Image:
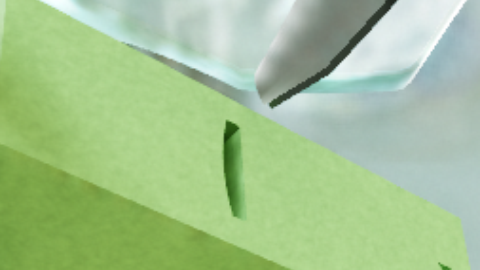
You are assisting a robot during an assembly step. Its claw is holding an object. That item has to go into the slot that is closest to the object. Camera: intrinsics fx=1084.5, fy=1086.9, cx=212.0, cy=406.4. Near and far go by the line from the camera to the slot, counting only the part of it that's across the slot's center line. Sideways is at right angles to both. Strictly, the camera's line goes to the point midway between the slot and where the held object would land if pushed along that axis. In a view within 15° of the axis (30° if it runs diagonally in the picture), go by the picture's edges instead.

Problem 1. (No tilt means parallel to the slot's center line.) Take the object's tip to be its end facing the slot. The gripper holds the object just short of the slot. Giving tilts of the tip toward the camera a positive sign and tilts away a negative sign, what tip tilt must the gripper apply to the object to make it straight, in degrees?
-8°
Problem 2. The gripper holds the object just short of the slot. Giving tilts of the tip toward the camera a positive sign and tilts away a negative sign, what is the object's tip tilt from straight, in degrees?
+8°
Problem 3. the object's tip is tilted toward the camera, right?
yes
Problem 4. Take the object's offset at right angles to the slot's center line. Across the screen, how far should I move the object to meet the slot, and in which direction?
4.0 mm to the right
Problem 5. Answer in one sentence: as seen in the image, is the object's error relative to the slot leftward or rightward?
Its error is leftward.
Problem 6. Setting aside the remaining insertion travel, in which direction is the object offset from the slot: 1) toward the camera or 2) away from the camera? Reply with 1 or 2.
1
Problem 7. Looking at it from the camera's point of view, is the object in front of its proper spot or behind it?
front
